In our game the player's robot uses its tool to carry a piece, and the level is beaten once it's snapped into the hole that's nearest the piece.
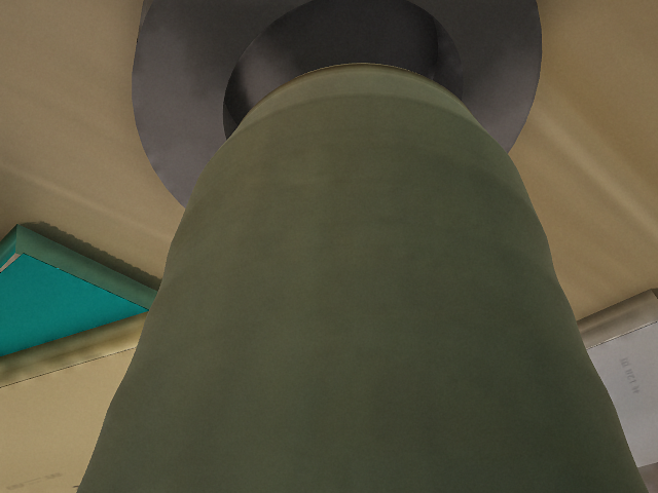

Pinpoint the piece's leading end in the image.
[354, 171]
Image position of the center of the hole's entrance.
[345, 112]
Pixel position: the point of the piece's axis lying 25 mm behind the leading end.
[355, 241]
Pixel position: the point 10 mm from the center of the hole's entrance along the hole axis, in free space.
[351, 130]
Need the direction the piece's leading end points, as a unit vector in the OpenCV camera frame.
[0.03, -0.71, 0.71]
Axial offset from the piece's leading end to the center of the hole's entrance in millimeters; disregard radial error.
39.4 mm
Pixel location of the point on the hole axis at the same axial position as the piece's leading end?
[373, 192]
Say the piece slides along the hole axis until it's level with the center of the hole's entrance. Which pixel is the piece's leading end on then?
[328, 93]
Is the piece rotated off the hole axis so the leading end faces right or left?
right
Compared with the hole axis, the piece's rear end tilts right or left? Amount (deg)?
10.9° left
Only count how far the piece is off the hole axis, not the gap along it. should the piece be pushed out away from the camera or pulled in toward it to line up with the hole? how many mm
pushed out away from the camera, 8.4 mm
